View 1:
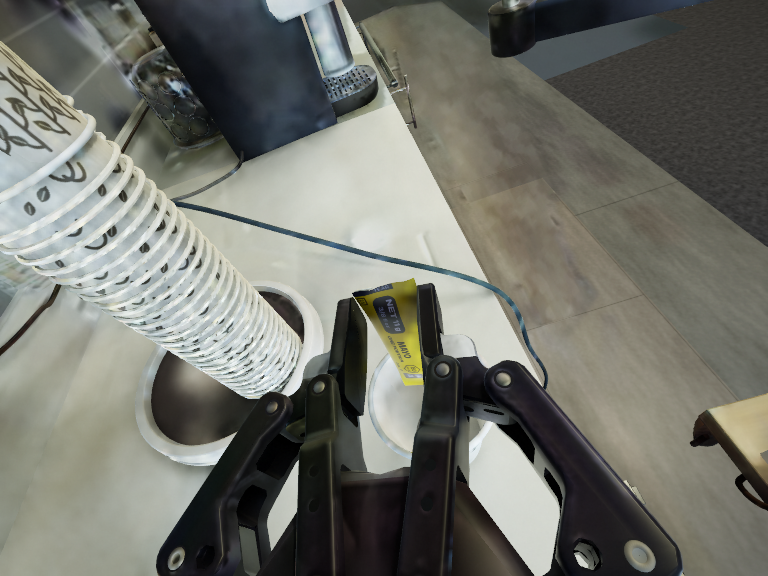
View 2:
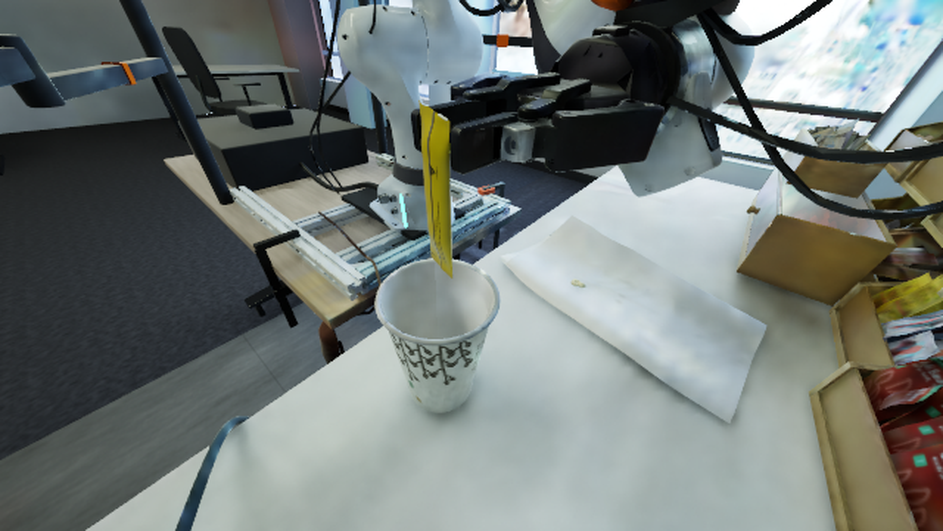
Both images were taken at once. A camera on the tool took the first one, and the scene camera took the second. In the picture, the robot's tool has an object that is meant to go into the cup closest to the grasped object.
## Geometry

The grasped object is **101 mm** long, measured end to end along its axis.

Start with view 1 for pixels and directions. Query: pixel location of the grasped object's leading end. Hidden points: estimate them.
(427, 384)

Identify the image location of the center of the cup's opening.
(429, 391)

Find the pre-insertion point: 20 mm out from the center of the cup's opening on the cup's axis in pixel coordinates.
(424, 379)

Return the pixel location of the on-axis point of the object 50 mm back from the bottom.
(409, 343)

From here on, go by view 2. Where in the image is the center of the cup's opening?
(438, 294)

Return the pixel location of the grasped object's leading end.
(441, 267)

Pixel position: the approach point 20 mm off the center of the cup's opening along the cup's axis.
(438, 272)

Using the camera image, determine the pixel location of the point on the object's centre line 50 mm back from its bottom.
(437, 203)

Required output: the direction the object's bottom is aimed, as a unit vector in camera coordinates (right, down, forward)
[-0.02, 0.77, 0.64]

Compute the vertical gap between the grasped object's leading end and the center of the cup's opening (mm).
21.0 mm

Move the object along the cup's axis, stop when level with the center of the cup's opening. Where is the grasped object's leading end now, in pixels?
(441, 290)

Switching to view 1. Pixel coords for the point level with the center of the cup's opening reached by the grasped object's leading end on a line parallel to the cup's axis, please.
(432, 396)

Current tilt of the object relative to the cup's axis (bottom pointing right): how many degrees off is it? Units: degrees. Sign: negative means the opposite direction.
+0.5

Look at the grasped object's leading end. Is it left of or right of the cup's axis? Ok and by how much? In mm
right, 0.7 mm

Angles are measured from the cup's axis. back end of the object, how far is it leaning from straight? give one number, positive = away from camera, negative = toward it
+3.3°

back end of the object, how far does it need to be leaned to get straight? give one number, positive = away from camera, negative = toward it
-3.3°

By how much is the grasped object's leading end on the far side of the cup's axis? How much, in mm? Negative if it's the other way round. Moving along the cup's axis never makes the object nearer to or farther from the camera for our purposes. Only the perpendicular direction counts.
-4.2

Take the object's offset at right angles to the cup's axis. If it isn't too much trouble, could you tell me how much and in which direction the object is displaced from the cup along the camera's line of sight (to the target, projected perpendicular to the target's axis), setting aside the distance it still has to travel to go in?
4.2 mm toward the camera
